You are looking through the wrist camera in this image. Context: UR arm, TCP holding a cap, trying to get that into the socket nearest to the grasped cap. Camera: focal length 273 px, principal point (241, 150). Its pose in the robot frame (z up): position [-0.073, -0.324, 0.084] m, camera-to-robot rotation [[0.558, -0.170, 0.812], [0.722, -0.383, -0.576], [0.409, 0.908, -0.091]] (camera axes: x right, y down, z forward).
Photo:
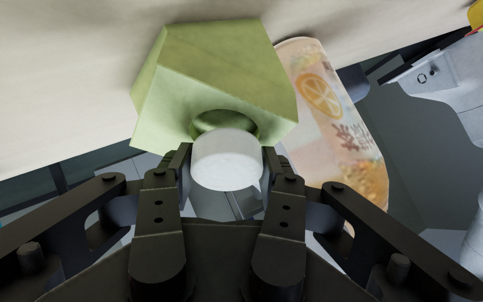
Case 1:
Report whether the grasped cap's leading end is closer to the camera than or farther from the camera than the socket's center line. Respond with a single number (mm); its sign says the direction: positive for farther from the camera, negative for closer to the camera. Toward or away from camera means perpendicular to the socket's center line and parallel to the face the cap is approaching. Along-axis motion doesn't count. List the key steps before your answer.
Leading end at (226, 149), socket at (224, 133)
Gap along the axis ≈ 8.3 mm
Pushed straight in, it lands at (227, 138)
Its miss has a component of 3.8 px farther from the camera
Scale that way ≈ 1.09 px/mm
Offset = 3.8 / 1.09 = 3.5 mm
Answer: 3.5
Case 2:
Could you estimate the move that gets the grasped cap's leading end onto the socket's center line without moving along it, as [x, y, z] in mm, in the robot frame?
[-3.1, 1.2, -2.6]
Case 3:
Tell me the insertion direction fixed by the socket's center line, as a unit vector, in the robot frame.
[0.64, 0.00, -0.77]
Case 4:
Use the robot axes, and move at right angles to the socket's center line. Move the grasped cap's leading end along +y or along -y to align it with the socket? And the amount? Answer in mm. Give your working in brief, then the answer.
Move right ≈ -2.3 mm, along [0.59, 0.64, 0.49]
Move farther from the camera ≈ -3.5 mm, along [0.50, -0.77, 0.41]
y: -2.3 × 0.64 + -3.5 × -0.77 = 1.2 mm
Answer: +y, 1.2 mm
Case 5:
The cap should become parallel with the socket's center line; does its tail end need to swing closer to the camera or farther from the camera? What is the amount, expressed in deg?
Farther, 1°
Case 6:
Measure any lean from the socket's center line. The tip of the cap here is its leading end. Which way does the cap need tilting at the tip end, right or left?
Right
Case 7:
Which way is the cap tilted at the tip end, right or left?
Left
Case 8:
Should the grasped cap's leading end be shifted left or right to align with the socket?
Left
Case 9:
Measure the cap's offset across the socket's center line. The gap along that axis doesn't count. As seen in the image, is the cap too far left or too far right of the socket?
Too far right
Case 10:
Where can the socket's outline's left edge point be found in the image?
(188, 130)
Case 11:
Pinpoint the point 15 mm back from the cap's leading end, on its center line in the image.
(227, 172)
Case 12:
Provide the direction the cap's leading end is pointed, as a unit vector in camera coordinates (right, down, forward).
[-0.04, -0.80, 0.59]
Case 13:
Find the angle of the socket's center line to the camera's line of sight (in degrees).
51°
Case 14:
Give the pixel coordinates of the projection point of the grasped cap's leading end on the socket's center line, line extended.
(222, 145)
